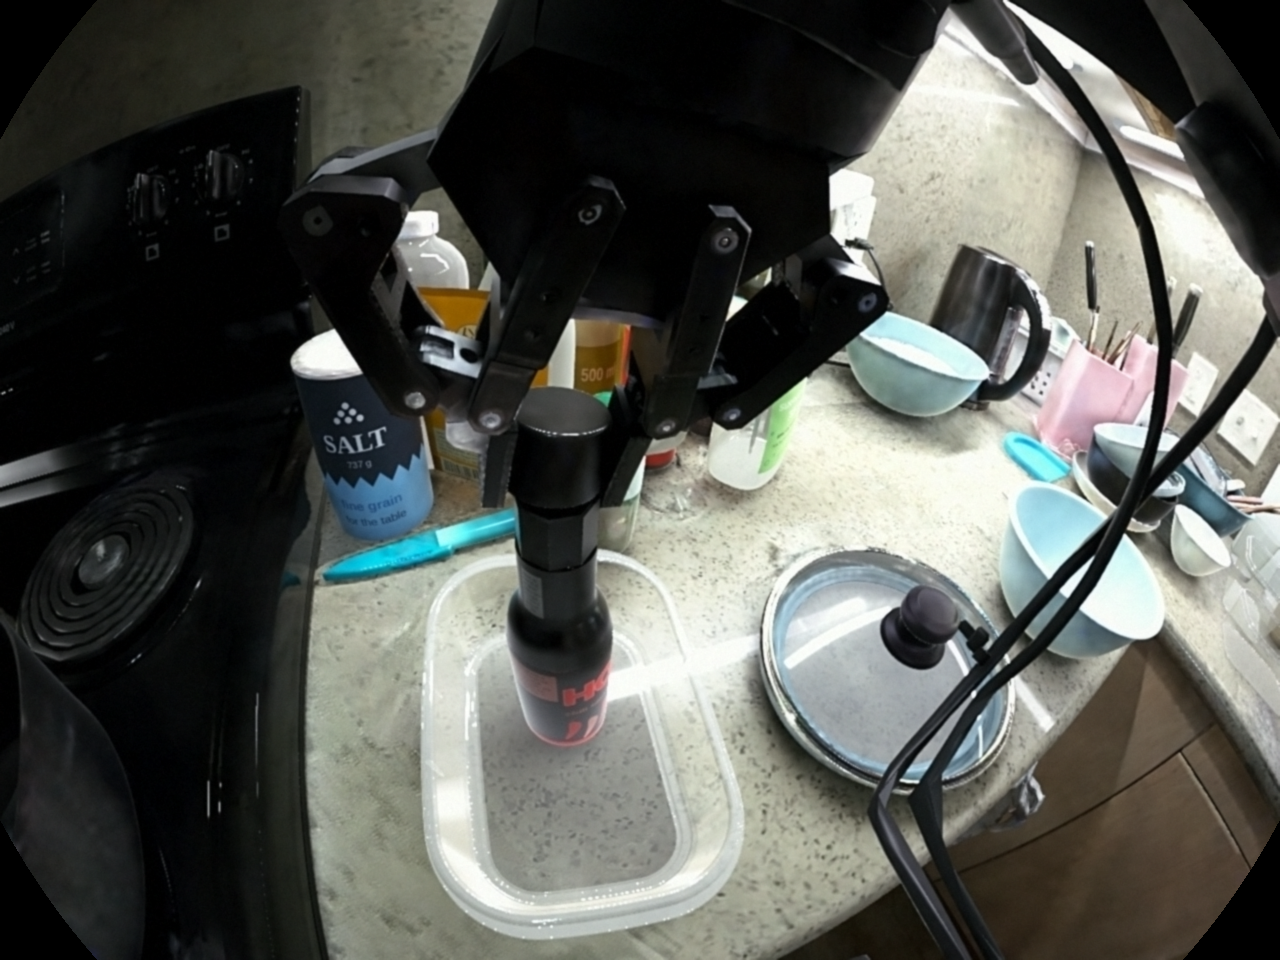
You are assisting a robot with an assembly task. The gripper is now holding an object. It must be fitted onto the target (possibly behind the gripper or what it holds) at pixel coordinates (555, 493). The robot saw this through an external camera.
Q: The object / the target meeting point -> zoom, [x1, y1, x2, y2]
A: [430, 420, 600, 590]
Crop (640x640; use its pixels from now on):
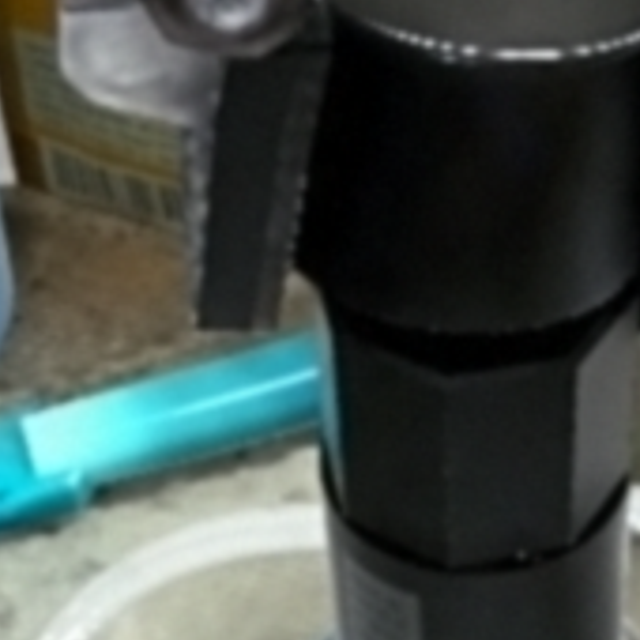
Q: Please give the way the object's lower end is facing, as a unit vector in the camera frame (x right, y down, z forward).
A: [-0.22, 0.80, 0.55]
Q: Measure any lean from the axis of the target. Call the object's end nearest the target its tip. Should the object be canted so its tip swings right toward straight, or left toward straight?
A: Right
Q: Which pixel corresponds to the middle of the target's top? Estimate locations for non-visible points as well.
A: (472, 275)
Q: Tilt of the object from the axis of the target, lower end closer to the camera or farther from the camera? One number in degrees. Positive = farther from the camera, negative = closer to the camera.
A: -2
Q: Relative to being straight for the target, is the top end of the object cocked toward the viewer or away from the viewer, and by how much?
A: Away from the viewer, 2°
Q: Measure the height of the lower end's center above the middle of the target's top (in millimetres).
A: 3.3 mm
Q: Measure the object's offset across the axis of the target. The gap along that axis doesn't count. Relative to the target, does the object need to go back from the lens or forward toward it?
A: Forward toward the lens, 4.6 mm.
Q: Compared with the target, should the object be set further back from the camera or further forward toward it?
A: Further forward
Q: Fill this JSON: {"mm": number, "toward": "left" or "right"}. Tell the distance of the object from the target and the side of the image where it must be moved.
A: {"mm": 1.6, "toward": "right"}
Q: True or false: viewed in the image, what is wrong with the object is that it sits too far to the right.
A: False
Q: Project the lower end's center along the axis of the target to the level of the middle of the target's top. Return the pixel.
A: (455, 241)
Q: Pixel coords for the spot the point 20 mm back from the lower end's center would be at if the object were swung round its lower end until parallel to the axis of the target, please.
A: (455, 17)
